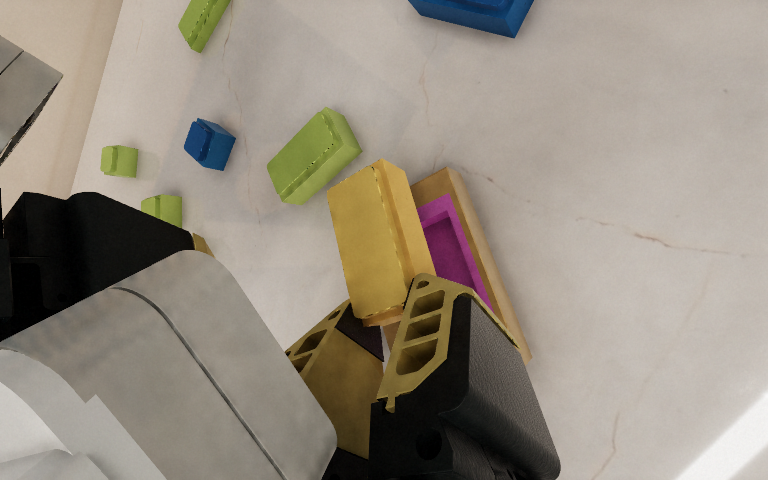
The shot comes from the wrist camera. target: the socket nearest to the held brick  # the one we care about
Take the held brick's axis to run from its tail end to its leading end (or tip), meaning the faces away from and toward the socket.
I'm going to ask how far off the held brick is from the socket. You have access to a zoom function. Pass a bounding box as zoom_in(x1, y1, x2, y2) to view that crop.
zoom_in(270, 60, 590, 380)
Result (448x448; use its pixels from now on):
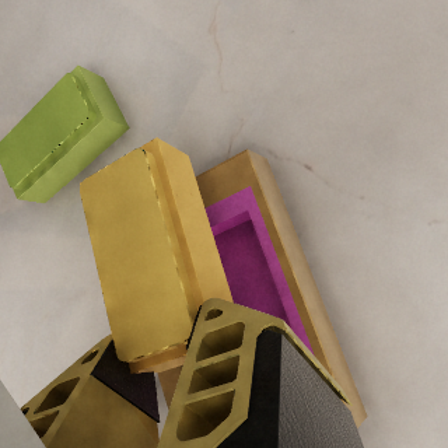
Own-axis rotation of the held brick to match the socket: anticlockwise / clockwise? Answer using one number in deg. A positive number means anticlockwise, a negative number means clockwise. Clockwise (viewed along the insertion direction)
0
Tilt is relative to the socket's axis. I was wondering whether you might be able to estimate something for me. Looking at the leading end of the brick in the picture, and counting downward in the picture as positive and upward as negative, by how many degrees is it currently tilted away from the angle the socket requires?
+6°
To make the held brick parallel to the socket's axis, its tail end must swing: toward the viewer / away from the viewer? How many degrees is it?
0°
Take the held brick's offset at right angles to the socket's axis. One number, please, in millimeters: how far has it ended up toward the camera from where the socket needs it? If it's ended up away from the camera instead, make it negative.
-6.6 mm
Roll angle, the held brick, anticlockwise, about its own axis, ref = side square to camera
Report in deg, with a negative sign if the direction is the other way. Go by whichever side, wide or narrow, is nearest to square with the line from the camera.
+32
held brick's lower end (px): [174, 262]
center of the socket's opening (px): [237, 312]
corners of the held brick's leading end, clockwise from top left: [115, 196], [188, 155], [246, 343], [158, 372]
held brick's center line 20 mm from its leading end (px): [138, 254]
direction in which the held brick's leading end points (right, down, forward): [0.55, 0.14, 0.83]
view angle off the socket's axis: 24°
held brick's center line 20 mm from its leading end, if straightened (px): [138, 261]
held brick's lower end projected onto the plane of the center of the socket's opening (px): [217, 263]
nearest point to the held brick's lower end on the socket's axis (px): [195, 318]
